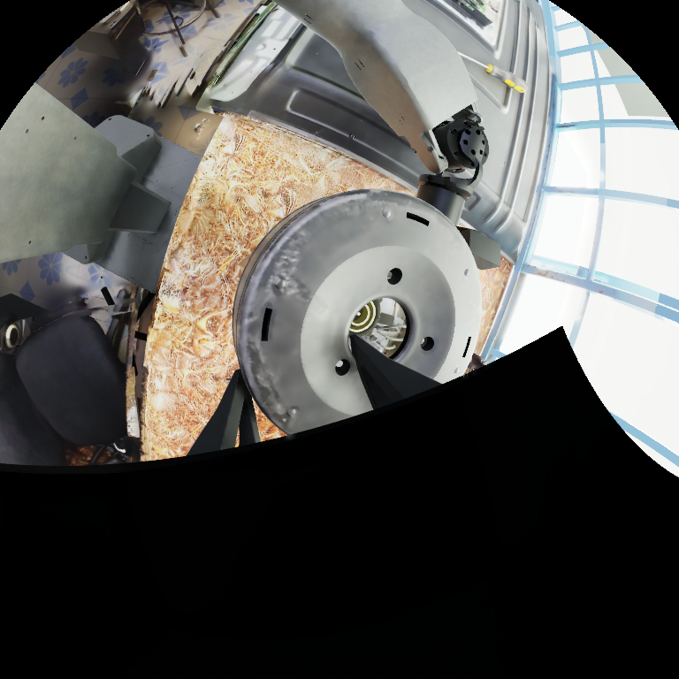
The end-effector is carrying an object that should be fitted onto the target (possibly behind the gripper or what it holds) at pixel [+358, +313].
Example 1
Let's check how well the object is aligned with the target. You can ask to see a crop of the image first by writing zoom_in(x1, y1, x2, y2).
zoom_in(100, 130, 510, 540)
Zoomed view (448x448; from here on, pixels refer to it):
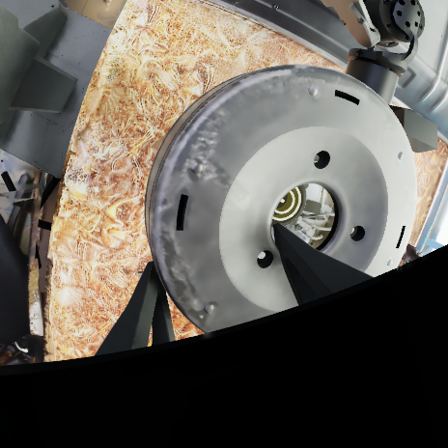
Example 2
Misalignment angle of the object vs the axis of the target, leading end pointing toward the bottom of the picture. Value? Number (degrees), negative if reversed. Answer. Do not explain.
1.1
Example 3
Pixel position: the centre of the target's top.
(282, 200)
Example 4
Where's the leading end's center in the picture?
(288, 210)
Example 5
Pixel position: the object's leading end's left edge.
(145, 228)
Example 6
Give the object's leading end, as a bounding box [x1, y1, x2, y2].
[145, 68, 388, 326]
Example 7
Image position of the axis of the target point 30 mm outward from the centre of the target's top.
(306, 215)
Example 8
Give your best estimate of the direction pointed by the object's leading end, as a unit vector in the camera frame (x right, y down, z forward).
[-0.37, -0.32, 0.88]
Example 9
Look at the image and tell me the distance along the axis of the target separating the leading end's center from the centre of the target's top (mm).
18.9
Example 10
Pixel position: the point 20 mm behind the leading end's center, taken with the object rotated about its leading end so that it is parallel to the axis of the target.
(305, 222)
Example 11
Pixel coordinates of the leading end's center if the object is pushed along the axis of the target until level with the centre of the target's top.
(274, 201)
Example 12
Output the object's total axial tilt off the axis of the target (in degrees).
1.1
